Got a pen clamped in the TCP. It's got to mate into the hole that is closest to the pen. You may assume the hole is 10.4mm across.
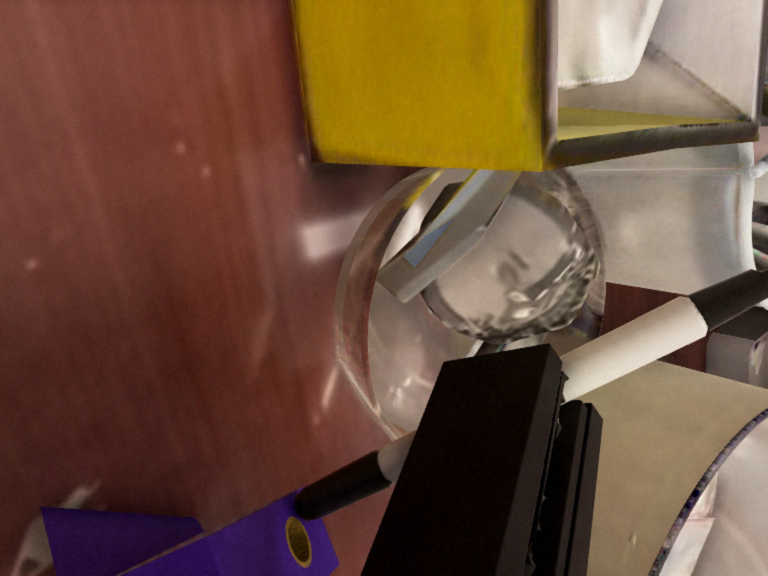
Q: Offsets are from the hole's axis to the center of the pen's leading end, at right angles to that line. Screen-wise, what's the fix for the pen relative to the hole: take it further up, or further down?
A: Take it further down on the screen.
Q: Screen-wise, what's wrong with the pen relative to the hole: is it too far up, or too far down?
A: It's too far up on the screen.
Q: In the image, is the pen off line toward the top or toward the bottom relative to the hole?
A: Toward the top
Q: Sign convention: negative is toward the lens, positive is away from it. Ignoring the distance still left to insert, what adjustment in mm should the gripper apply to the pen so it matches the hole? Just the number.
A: -4.6
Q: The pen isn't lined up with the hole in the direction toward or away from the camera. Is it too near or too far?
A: Too far
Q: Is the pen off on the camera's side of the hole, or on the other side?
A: the other side
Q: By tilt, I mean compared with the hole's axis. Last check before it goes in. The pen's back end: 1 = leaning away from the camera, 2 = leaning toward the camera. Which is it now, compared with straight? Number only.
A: 2
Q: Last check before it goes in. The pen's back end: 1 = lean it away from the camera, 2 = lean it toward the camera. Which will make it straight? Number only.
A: 1
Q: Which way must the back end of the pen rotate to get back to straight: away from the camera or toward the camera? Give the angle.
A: Away from the camera, 9.9°
